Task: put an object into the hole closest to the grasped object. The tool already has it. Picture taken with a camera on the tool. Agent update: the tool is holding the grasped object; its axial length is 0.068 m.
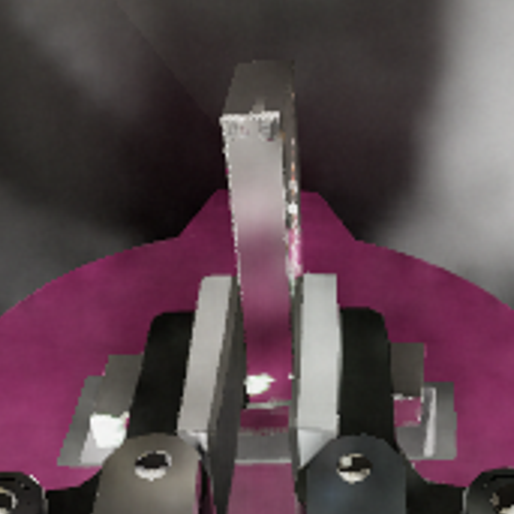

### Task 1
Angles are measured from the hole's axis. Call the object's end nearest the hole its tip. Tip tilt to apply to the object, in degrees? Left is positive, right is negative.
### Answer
+4.9°
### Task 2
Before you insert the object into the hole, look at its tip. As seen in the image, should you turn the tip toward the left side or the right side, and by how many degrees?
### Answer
The left side, 4.9 degrees
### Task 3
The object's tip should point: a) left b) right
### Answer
a
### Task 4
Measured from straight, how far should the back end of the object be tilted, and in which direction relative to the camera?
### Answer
6.4°, away from the camera
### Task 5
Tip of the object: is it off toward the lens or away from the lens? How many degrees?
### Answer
Away from the lens, 6.4°
